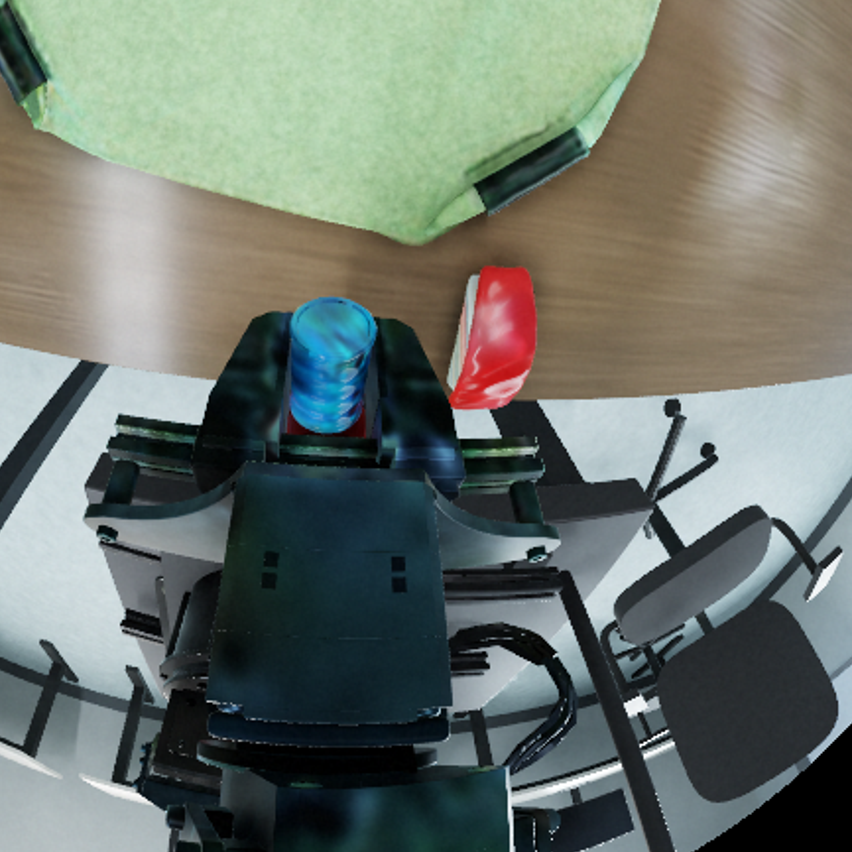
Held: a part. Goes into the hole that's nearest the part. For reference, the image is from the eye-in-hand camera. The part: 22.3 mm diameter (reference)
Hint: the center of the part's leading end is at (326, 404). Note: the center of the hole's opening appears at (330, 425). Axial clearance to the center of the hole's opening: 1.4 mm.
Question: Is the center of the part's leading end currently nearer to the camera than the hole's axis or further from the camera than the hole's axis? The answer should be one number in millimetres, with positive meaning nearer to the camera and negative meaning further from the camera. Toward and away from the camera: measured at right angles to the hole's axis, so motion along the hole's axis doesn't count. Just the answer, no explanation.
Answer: -6.8

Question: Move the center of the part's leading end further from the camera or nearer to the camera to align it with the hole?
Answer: Nearer

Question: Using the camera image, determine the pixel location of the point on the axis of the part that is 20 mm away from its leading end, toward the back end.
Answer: (330, 362)

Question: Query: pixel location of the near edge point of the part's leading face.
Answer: (322, 434)

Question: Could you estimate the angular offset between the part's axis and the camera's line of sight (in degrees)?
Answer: 35

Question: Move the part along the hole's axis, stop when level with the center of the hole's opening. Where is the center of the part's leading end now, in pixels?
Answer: (325, 406)

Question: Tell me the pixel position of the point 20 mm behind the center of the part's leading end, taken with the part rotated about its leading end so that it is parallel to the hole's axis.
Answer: (330, 361)

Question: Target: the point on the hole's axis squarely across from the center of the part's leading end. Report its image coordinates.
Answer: (330, 422)
